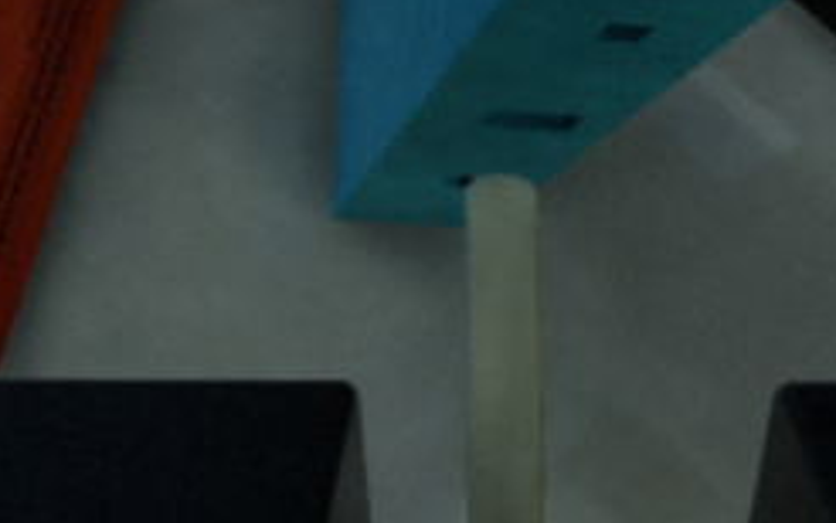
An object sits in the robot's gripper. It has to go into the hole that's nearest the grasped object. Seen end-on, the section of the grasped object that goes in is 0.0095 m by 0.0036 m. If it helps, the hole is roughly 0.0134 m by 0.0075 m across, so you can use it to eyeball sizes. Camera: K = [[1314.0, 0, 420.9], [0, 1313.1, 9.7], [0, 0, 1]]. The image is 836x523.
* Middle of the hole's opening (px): (529, 121)
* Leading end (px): (501, 176)
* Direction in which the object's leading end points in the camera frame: [0.01, -0.93, 0.37]
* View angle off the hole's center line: 73°
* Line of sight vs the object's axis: 76°
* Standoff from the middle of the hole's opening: 9.5 mm
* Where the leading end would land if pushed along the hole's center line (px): (500, 106)
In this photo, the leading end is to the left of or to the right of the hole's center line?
Left
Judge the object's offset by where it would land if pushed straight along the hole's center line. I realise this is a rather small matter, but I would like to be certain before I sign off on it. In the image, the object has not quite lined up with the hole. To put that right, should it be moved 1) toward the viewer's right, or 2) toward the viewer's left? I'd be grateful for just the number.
1
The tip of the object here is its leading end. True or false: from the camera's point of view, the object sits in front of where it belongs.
True
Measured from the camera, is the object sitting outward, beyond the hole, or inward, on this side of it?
Inward
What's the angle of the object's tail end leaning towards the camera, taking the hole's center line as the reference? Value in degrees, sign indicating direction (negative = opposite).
0
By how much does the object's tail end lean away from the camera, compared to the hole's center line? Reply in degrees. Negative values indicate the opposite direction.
0
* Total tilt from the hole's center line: 0°
